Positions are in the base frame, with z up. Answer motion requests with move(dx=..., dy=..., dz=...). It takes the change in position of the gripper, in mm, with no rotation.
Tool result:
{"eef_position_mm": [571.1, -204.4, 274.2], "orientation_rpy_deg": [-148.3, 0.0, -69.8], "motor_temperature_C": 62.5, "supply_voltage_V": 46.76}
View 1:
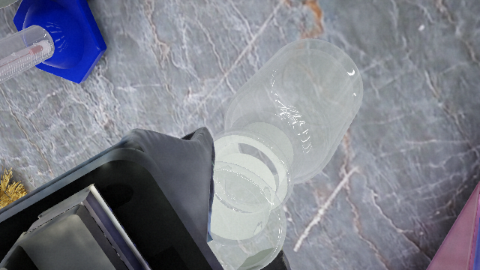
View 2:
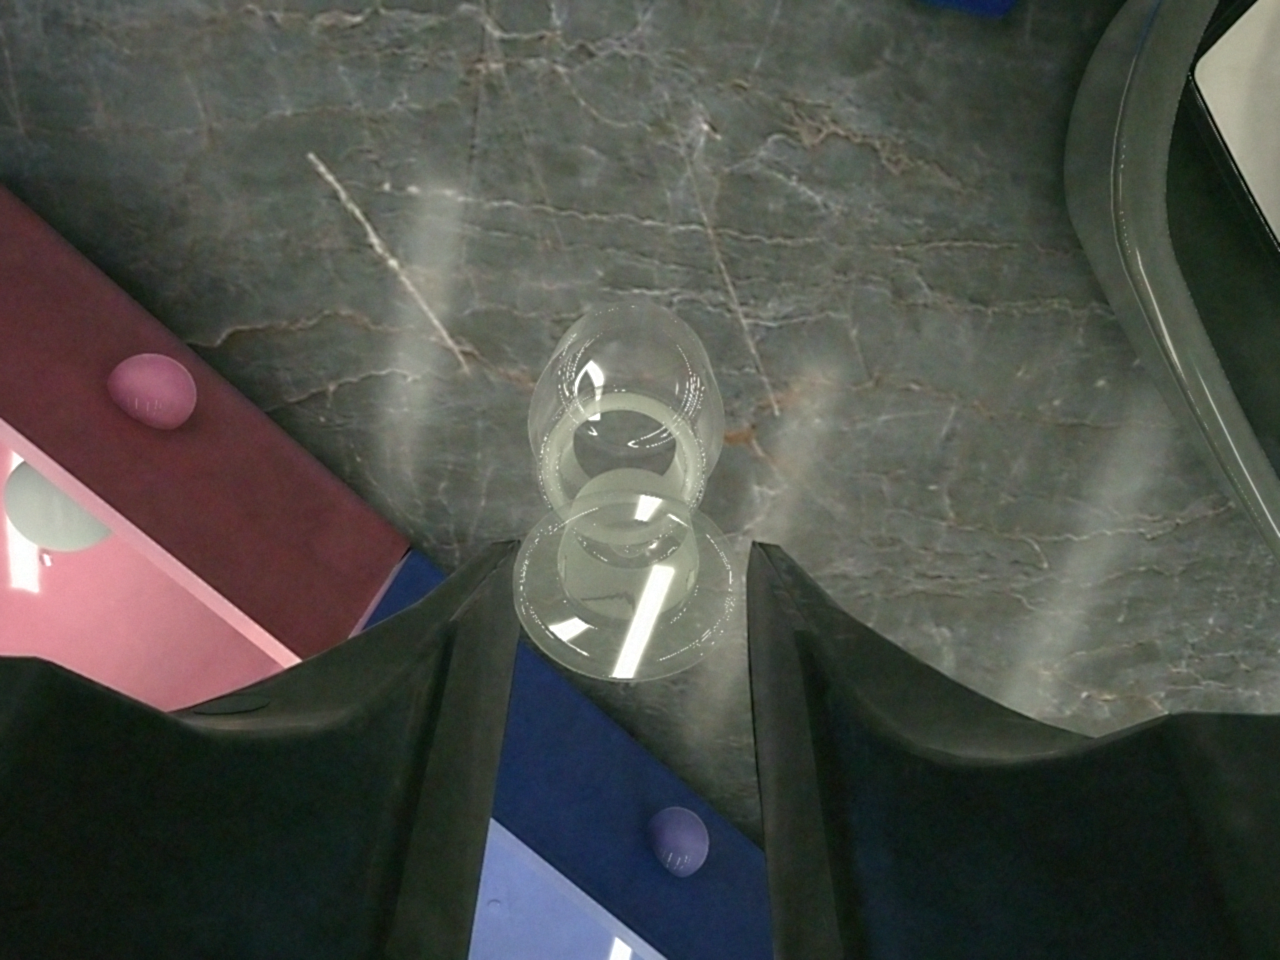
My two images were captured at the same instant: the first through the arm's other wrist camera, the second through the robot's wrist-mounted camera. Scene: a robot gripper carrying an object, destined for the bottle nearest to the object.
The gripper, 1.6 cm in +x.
move(dx=16.0, dy=0.0, dz=0.0)
